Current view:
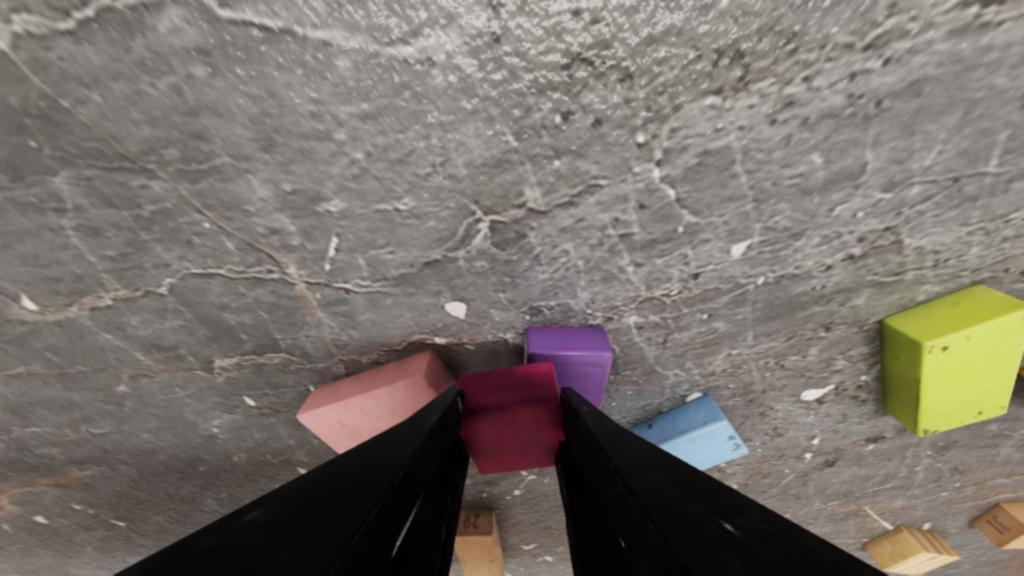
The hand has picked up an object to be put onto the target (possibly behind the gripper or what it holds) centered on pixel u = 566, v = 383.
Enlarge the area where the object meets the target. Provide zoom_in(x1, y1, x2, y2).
zoom_in(360, 200, 670, 510)
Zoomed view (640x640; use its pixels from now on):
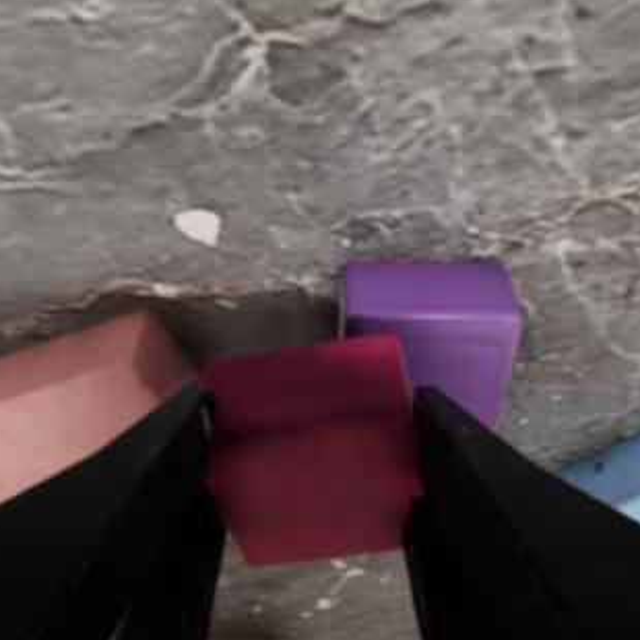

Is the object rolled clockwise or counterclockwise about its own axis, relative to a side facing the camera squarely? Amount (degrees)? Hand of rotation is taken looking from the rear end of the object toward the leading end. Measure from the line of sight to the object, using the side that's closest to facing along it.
Counterclockwise, 12°

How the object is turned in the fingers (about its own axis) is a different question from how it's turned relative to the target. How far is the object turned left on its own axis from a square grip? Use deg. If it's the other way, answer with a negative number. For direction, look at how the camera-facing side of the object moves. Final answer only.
+12

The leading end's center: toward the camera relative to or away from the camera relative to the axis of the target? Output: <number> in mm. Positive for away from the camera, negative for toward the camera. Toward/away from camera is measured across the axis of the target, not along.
-5.1

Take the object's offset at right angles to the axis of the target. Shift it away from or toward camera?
Away

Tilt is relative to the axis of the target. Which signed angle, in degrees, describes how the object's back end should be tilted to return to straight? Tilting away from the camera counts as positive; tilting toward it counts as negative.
+2°

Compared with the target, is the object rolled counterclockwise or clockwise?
Counterclockwise

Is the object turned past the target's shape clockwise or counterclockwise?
counterclockwise
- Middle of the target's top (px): (426, 377)
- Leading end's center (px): (319, 413)
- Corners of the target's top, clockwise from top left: (344, 313), (527, 316), (498, 434), (338, 431)
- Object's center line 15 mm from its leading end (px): (320, 497)
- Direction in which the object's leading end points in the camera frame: [0.00, -0.48, 0.88]
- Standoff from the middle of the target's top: 10.1 mm
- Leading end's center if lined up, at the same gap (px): (435, 425)
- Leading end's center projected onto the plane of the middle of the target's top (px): (319, 366)
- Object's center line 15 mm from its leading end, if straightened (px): (320, 499)
